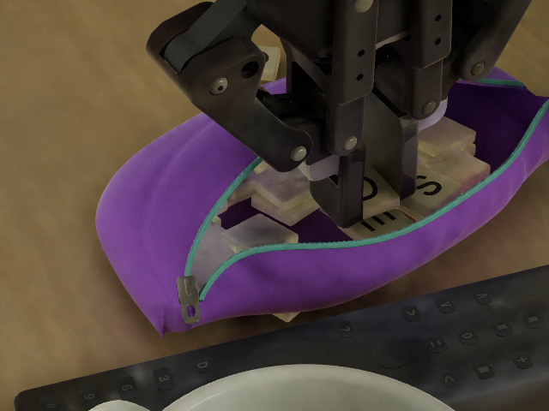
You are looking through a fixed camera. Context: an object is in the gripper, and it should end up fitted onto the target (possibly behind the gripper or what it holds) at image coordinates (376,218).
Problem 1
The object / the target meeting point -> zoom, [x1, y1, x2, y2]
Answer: [320, 150, 480, 310]
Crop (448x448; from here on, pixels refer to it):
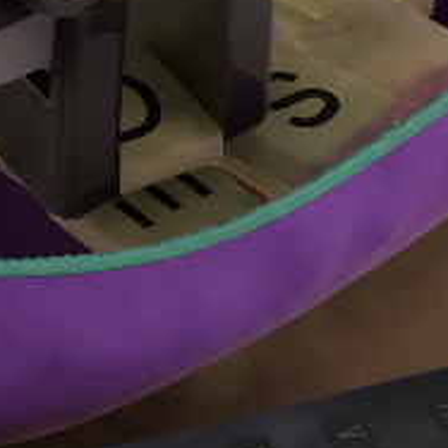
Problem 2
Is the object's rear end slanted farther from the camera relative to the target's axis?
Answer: no
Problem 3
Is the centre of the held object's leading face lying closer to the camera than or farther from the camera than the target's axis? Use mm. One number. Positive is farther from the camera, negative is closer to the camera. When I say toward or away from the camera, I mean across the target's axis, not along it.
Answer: 6
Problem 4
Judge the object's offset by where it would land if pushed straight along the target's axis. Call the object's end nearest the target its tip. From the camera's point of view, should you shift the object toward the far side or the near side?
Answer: The near side
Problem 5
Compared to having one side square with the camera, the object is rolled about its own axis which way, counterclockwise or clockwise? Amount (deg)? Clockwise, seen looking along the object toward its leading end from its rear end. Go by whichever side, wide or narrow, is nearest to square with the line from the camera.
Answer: 26 deg counterclockwise
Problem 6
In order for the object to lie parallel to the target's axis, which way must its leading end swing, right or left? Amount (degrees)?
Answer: 3 deg left
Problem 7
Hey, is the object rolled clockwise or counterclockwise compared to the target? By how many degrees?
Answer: 16 deg clockwise
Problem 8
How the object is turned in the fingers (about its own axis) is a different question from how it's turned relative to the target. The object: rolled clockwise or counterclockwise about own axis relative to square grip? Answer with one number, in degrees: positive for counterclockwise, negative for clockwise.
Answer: -8
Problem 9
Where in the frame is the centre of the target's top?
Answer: (156,193)
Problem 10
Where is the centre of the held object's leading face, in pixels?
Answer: (120,132)
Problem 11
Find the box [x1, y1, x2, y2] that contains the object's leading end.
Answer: [15, 57, 227, 211]
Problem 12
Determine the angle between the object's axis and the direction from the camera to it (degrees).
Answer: 43
